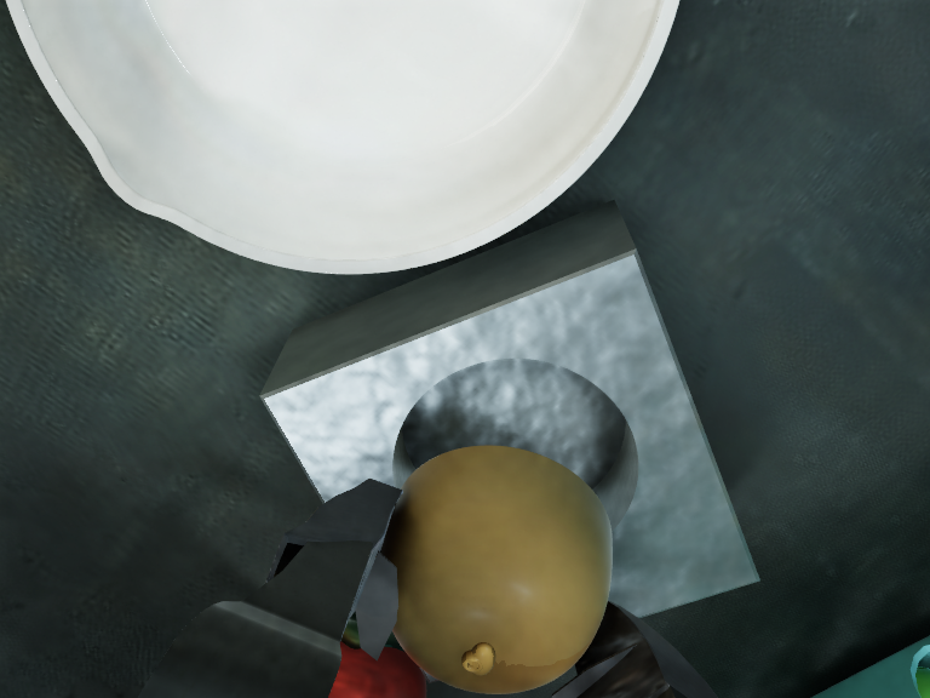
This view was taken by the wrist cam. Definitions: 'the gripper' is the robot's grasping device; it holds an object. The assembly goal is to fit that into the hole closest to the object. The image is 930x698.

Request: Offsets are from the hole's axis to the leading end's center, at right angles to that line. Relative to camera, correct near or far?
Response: Near
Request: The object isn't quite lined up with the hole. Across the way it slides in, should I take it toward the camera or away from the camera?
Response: toward
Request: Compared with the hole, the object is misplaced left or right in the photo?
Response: Left
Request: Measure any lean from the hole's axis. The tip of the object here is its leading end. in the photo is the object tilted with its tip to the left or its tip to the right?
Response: right
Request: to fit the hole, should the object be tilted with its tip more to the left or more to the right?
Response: left
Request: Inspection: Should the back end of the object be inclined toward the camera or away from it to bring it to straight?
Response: The back end should be inclined 9.5° toward the camera.
